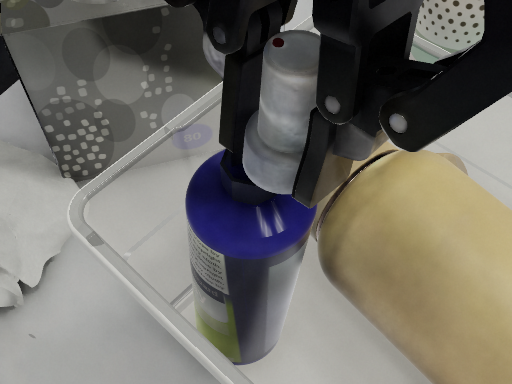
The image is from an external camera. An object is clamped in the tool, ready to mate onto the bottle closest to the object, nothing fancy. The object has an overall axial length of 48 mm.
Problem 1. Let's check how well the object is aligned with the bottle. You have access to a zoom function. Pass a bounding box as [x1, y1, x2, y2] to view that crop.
[140, 30, 450, 340]
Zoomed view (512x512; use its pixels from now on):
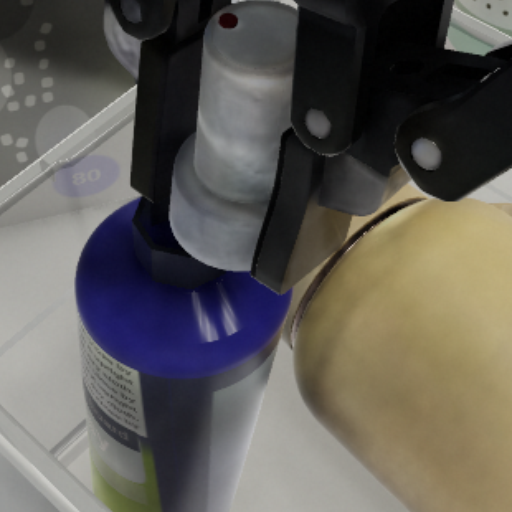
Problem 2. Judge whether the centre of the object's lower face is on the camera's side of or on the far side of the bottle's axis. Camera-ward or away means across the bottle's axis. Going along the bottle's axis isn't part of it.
camera's side
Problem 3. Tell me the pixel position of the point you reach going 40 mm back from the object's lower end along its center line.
(250, 66)
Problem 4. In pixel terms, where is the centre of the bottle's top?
(184, 215)
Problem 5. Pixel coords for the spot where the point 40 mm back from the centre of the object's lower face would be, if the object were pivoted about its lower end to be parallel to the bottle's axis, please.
(244, 68)
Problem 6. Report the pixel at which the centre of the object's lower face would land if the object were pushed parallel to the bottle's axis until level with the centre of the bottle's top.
(237, 252)
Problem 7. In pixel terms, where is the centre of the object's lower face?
(238, 216)
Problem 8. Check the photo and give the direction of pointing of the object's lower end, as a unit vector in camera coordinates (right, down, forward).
[-0.01, 0.59, 0.80]
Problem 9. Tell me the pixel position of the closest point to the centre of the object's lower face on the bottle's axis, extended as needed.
(183, 179)
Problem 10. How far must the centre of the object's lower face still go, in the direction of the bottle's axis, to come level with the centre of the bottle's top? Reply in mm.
12.0 mm
